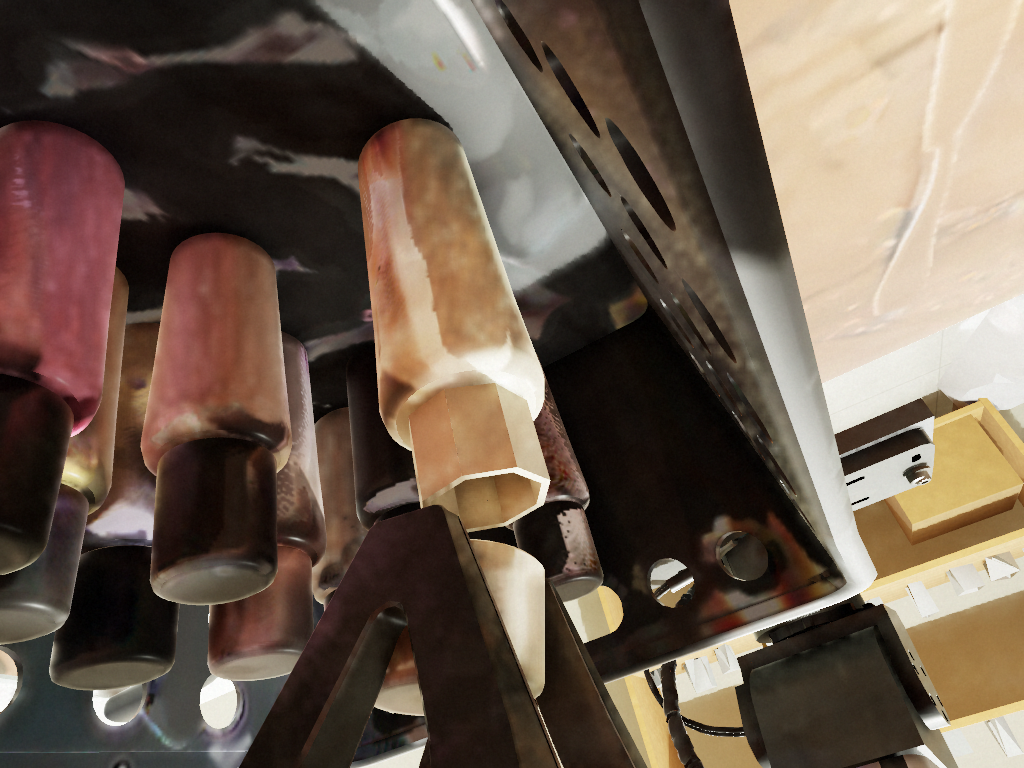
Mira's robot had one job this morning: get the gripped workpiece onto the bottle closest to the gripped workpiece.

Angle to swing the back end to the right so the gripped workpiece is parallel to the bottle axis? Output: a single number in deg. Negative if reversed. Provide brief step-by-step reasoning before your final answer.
Leading end at [461, 569]
10 mm back along its center line: [459, 631]
If it were straight, that would be at [473, 630]
The difference has a component of 13.8 px to the left
At about 6.46 px/mm, that's 13.8 / 6.46 = 2.1 mm
Its back end leans asin(2.1 / 10) = 12° that way, so its leading end points to the right
Answer: 12

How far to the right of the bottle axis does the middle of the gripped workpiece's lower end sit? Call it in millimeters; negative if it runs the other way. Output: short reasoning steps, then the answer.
Leading end at [461, 569], bottle at [486, 502]
Gap along the axis ≈ 7.9 mm
Pushed straight on, it lands at [453, 525]
Its miss has a component of 36.4 px to the left
Scale that way ≈ 5.95 px/mm
Offset = 36.4 / 5.95 = 6.1 mm
Answer: -6.1

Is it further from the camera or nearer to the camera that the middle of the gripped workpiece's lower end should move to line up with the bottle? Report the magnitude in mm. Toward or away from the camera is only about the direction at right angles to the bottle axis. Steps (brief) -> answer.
Leading end at [461, 569], bottle at [486, 502]
Gap along the axis ≈ 7.9 mm
Pushed straight on, it lands at [453, 525]
Its miss has a component of 15.2 px further from the camera
Scale that way ≈ 2.53 px/mm
Offset = 15.2 / 2.53 = 6.0 mm
Answer: nearer, 6.0 mm

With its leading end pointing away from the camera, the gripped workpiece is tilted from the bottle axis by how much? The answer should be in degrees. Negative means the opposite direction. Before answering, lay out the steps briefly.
Leading end at [461, 569]
10 mm back along its center line: [459, 631]
If it were straight, that would be at [473, 630]
The difference has a component of 0.8 px nearer to the camera
At about 1.85 px/mm, that's 0.8 / 1.85 = 0.4 mm
Its back end leans asin(0.4 / 10) = 2° that way, so its leading end points further from the camera
Answer: 2

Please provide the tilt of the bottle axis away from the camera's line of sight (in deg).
64°

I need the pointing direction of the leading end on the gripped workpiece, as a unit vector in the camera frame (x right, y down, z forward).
[-0.01, -0.79, 0.62]

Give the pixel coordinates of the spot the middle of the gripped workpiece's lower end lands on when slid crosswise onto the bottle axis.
[496, 547]
